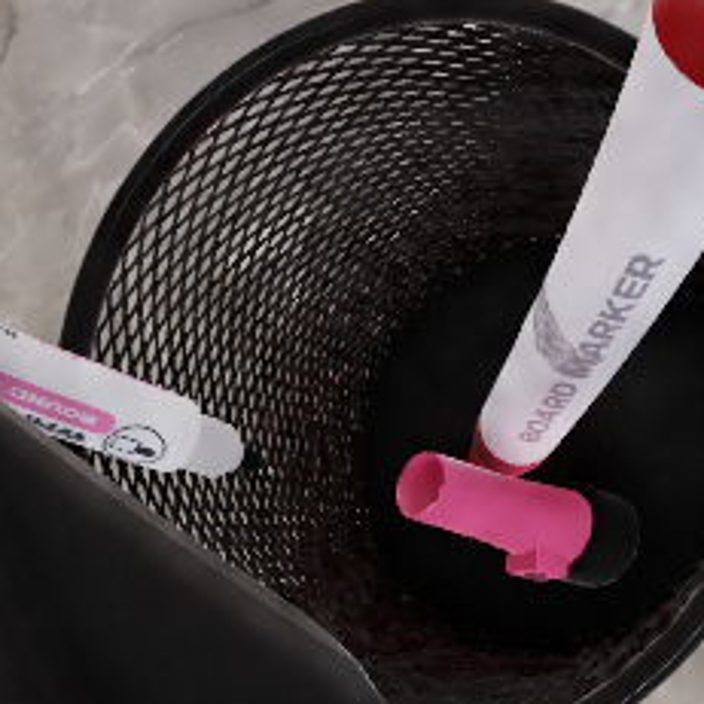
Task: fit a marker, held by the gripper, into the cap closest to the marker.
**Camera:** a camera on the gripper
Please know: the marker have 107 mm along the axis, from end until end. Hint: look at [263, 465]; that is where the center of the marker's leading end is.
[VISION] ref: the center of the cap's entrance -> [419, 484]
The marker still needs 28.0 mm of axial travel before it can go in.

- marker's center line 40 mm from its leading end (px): [5, 372]
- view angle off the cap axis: 49°
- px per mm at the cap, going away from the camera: 4.3
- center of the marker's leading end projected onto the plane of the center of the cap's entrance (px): [411, 513]
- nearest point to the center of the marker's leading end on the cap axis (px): [273, 433]
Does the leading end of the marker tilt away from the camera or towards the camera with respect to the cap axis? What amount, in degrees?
away, 8°
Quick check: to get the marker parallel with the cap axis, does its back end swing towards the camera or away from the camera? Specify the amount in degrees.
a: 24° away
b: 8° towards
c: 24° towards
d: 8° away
d
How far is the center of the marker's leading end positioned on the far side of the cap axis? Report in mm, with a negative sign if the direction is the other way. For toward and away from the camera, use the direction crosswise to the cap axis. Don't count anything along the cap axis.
-0.5
